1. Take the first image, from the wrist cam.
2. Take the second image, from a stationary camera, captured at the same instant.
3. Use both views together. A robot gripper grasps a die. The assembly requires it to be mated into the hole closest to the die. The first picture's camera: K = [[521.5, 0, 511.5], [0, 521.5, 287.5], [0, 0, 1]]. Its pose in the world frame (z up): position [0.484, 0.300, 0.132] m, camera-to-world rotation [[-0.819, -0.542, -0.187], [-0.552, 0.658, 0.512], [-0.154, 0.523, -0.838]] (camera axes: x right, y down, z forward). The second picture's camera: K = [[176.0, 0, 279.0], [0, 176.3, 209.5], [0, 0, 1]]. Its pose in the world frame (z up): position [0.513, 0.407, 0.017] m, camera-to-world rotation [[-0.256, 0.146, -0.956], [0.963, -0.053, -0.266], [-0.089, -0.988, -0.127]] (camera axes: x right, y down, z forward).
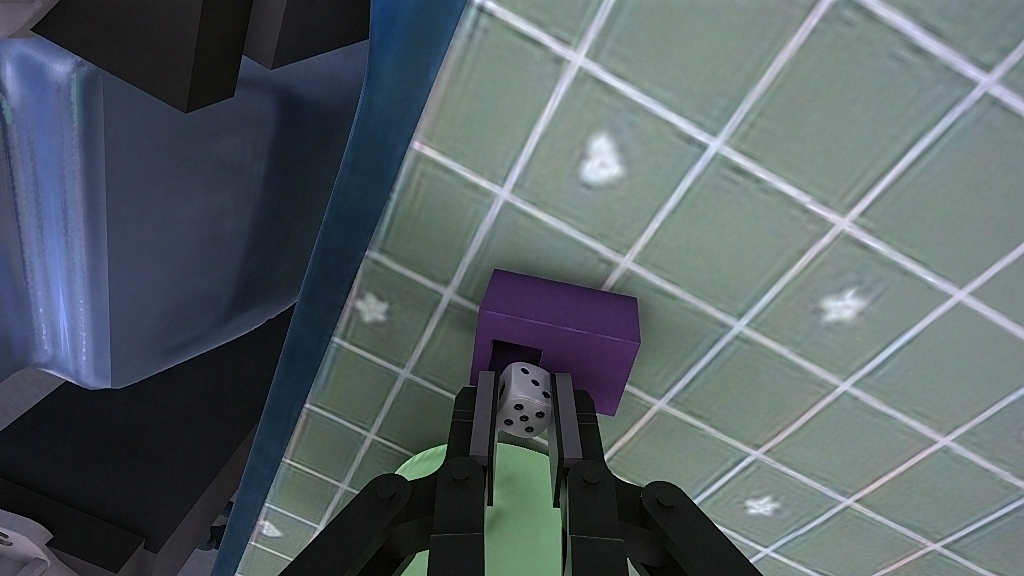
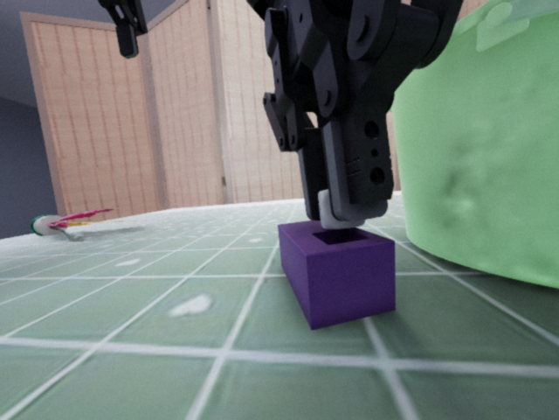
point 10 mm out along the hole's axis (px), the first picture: [509, 383]
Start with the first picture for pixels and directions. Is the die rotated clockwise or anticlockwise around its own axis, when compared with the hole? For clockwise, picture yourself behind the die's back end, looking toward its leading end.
clockwise
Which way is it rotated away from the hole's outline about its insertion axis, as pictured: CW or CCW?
CW
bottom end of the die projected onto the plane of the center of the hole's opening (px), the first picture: [524, 376]
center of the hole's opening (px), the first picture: [513, 364]
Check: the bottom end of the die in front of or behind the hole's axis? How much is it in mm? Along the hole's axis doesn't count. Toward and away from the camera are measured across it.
behind, 4.5 mm
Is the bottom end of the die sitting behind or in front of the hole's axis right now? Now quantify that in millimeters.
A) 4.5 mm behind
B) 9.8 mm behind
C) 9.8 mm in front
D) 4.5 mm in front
A
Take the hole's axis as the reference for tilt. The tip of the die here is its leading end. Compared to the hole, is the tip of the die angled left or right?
Left.
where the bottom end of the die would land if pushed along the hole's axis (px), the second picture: [342, 231]
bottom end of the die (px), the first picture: [523, 381]
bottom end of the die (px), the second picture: [341, 226]
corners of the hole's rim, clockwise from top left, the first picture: [491, 338], [543, 349], [534, 388], [485, 377]
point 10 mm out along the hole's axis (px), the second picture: [337, 212]
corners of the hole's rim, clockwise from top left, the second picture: [310, 233], [345, 228], [371, 238], [328, 245]
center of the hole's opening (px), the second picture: [338, 235]
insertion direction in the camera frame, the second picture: [0.09, 0.99, 0.13]
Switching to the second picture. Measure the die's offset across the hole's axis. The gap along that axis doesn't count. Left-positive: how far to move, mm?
1.7 mm
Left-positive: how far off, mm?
-1.7 mm
